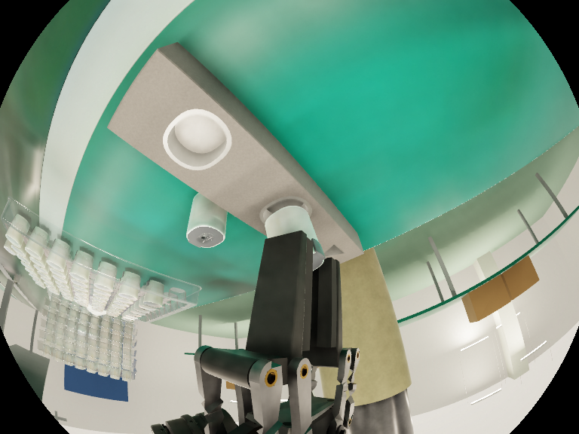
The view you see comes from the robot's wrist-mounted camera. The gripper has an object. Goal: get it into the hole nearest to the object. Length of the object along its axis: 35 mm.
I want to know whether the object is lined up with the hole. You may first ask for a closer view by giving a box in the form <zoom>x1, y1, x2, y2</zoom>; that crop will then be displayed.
<zoom>230, 150, 330, 250</zoom>
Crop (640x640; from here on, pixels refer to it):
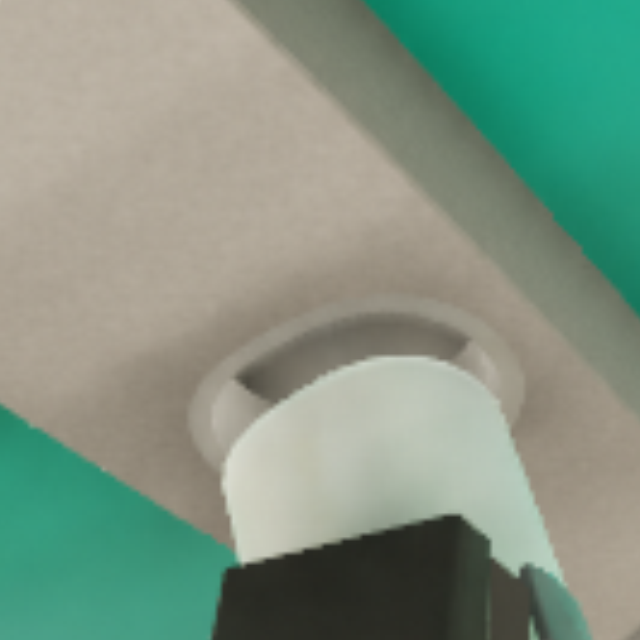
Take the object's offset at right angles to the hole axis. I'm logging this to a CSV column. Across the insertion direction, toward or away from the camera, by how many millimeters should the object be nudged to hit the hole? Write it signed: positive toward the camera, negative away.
-1
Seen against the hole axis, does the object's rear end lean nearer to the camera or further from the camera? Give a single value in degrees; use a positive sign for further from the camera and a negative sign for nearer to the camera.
-3
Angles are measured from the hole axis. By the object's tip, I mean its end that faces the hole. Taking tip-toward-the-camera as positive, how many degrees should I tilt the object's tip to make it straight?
3 degrees
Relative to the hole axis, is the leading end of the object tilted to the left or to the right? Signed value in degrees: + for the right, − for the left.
-6
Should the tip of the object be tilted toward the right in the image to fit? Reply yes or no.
yes
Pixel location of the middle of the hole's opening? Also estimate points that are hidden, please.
x=357, y=411
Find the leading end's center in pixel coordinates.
x=365, y=458
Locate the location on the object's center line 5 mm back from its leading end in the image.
x=376, y=494
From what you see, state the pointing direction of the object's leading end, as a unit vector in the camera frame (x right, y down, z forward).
[-0.22, -0.72, 0.66]
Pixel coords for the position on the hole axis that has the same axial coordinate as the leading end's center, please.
x=365, y=466
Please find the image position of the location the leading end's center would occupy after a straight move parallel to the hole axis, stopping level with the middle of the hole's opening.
x=357, y=403
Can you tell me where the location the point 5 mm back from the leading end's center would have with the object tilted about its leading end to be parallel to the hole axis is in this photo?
x=371, y=497
